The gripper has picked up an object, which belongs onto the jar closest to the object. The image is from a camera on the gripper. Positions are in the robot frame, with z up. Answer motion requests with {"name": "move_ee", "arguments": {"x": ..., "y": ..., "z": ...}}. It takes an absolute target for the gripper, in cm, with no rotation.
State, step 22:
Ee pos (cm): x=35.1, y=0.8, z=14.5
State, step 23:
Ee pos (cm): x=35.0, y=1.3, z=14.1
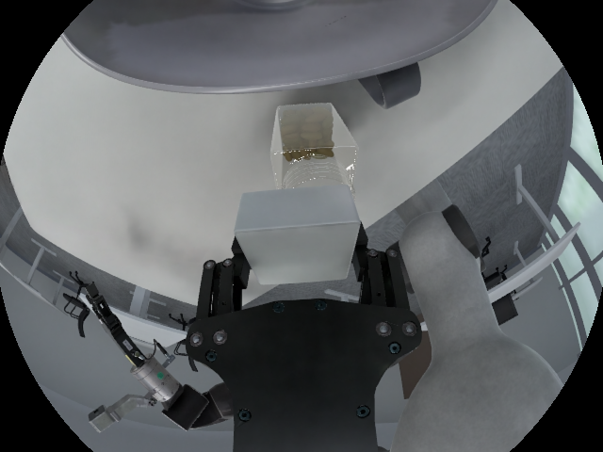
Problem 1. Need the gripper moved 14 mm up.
{"name": "move_ee", "arguments": {"x": 35.0, "y": 1.3, "z": 15.5}}
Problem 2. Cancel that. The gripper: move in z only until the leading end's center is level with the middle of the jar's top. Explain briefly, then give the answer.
Now at x=35.0, y=1.3, z=14.1
Move by x=0.0, y=0.0, z=-0.9
x: 35.0 + 0.0 = 35.0
y: 1.3 + 0.0 = 1.3
z: 14.1 - 0.9 = 13.2
Answer: {"name": "move_ee", "arguments": {"x": 35.0, "y": 1.3, "z": 13.2}}
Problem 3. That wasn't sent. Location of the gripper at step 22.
x=35.1, y=0.8, z=14.5
